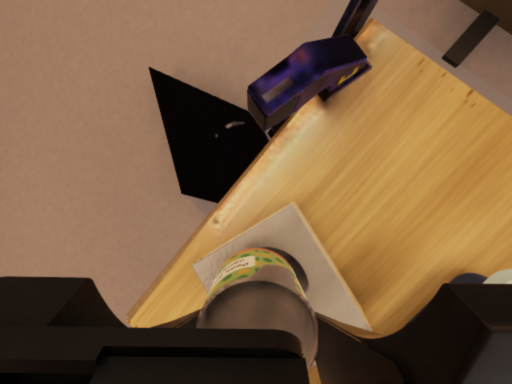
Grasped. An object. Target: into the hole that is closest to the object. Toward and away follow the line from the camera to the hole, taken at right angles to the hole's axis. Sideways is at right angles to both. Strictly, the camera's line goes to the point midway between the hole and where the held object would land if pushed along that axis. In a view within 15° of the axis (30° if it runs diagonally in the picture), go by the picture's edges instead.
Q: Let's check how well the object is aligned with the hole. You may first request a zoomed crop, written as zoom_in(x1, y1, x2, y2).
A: zoom_in(160, 170, 350, 360)
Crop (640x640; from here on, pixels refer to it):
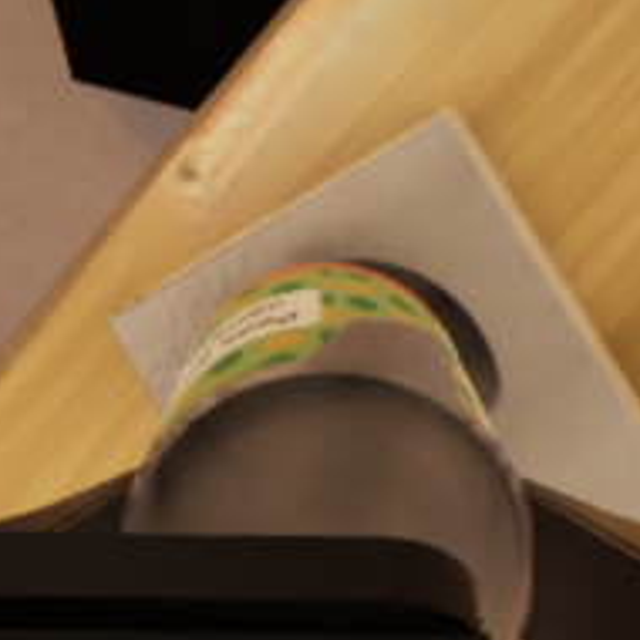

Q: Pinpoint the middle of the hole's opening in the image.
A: (362, 396)

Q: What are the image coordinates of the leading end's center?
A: (323, 400)

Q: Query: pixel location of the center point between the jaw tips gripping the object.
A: (317, 492)

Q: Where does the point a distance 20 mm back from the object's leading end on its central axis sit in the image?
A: (324, 447)

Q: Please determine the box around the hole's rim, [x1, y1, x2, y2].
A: [229, 259, 502, 532]

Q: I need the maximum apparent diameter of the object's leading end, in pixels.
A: 281

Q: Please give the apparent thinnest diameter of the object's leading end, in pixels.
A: 271

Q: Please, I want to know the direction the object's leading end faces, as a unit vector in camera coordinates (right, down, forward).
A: [-0.01, -0.07, 1.00]

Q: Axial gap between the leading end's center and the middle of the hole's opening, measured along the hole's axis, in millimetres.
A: 15.7 mm

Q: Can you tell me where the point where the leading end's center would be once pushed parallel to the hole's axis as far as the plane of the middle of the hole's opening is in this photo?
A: (335, 374)

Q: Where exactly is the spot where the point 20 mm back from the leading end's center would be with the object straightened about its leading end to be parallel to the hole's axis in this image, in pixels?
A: (303, 441)

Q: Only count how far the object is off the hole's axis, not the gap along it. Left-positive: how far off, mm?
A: 7.5 mm

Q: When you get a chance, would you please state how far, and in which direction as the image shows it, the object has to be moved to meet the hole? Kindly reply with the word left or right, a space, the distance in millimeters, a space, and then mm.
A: right 7.5 mm

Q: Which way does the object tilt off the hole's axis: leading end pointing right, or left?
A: Left

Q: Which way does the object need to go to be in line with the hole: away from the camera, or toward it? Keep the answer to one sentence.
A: It needs to go away from the camera.

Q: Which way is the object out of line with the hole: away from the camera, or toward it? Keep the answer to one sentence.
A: It is out of line toward the camera.
